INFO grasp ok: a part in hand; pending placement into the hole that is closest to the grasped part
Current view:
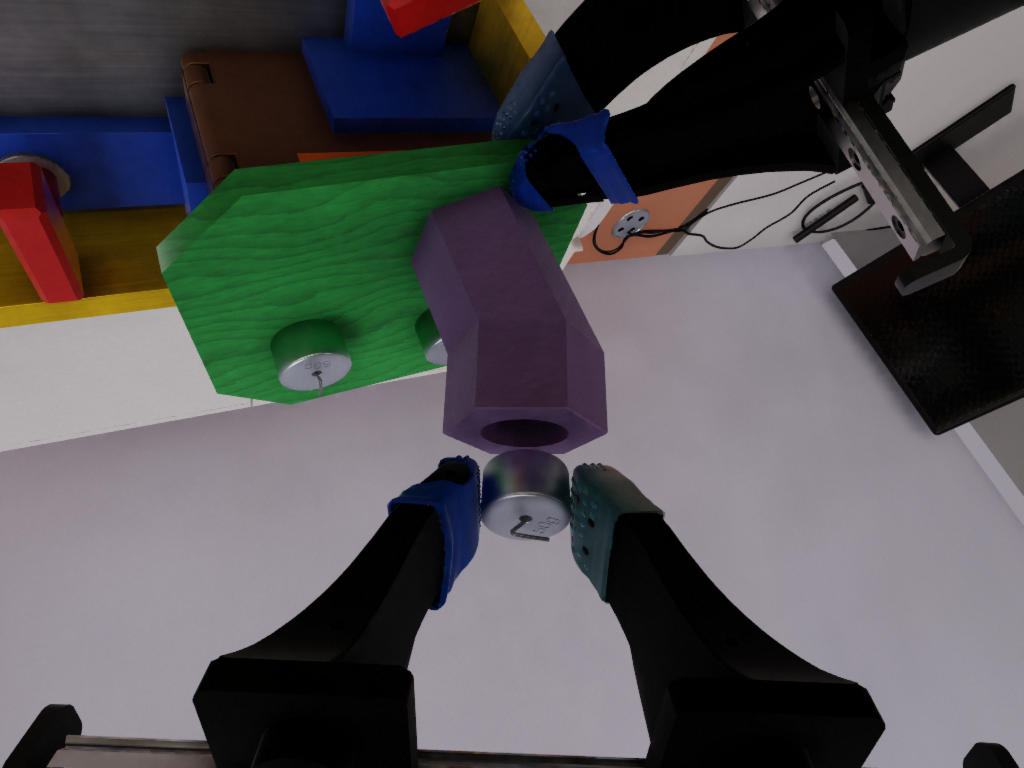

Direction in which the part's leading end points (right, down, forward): [0.02, -0.72, 0.69]
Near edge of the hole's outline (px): x=524, y=419
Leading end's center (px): x=525, y=473
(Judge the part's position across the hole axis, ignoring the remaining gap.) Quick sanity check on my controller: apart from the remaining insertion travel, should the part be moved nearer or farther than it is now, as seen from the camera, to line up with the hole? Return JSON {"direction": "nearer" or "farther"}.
{"direction": "nearer"}
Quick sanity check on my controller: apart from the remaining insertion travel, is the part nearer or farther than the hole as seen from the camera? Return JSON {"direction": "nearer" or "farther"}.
{"direction": "farther"}
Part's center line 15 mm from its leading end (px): x=525, y=519
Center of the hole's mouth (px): x=524, y=434
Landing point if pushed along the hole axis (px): x=526, y=439
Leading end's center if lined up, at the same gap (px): x=524, y=469
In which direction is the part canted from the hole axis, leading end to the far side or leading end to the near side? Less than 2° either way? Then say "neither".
Far side
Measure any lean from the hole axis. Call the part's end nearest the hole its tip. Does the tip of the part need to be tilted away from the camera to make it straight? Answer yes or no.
no
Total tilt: 21°
